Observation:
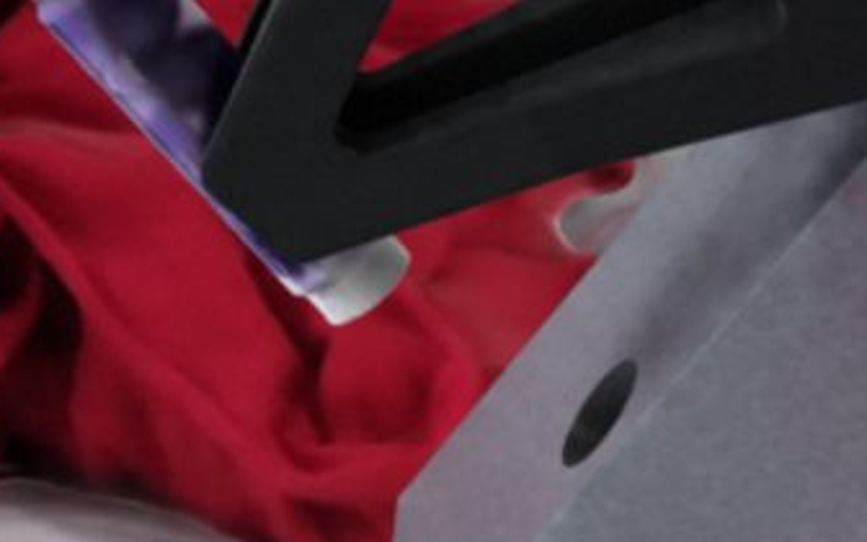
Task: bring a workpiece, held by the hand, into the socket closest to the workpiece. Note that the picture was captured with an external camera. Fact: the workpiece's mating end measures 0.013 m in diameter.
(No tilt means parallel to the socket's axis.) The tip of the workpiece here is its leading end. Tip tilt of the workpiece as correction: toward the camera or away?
As correction, the tip should be tilted 6.6° toward the camera.

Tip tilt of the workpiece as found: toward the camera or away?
As found, the tip is tilted 6.6° away from the camera.

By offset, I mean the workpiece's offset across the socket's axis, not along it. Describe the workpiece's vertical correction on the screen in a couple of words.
Move it up

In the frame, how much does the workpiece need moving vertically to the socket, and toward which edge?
2 mm, toward the top edge

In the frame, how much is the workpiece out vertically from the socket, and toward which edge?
2 mm, toward the bottom edge

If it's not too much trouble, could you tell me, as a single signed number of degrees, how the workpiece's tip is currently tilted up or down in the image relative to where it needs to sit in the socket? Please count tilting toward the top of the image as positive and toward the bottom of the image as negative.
-14.2°
